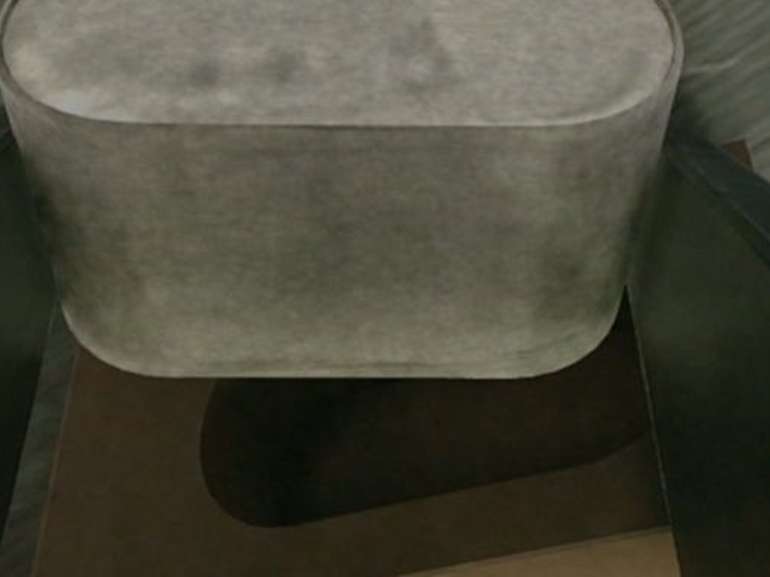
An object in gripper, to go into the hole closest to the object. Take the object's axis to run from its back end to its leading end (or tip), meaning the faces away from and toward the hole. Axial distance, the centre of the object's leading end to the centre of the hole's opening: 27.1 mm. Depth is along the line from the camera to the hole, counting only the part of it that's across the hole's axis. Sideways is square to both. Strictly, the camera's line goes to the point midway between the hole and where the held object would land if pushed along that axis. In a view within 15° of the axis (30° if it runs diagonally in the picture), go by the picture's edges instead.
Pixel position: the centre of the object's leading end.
(341, 274)
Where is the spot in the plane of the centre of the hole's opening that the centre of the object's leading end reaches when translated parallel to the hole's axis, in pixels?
(422, 374)
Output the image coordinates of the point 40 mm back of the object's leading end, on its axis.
(339, 41)
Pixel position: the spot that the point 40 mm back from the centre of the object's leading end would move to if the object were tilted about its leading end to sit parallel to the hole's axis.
(181, 77)
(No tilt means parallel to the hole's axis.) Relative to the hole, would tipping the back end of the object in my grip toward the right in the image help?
No
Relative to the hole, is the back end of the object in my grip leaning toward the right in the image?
Yes
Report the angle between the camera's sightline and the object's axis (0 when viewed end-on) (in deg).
38°
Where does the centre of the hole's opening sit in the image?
(426, 380)
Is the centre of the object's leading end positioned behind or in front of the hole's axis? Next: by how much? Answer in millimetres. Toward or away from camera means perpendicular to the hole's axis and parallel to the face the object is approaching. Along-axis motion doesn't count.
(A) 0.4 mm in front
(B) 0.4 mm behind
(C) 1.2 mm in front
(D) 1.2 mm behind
D
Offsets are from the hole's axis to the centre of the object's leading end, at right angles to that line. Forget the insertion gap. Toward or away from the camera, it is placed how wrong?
Too far away from the camera
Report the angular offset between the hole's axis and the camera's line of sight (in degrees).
37°
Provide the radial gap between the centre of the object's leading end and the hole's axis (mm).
1.2 mm
